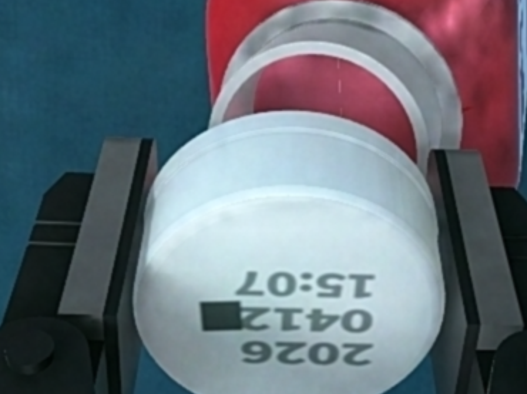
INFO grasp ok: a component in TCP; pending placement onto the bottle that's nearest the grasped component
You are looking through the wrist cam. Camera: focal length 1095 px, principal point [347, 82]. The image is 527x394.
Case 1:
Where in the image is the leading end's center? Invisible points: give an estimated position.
[290, 228]
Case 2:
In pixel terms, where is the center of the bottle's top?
[316, 152]
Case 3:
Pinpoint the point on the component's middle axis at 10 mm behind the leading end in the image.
[290, 278]
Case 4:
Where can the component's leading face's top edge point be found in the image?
[288, 108]
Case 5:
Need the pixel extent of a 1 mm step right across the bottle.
6.6
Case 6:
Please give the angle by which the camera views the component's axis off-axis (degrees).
41
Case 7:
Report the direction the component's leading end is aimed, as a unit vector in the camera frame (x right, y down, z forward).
[-0.04, -0.55, 0.84]
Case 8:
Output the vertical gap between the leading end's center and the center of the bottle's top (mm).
13.0
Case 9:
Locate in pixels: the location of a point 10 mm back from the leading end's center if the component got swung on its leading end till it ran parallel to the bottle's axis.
[273, 257]
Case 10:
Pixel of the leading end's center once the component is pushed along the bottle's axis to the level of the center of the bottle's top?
[310, 195]
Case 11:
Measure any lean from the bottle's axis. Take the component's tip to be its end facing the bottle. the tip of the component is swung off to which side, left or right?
left
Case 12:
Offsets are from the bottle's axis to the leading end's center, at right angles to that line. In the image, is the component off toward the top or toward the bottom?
Bottom
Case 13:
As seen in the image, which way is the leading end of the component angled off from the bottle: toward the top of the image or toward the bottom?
top
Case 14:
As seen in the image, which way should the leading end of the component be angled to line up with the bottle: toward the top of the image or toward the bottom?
bottom
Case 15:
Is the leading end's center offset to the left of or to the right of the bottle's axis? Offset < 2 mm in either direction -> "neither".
neither
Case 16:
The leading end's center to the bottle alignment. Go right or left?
right
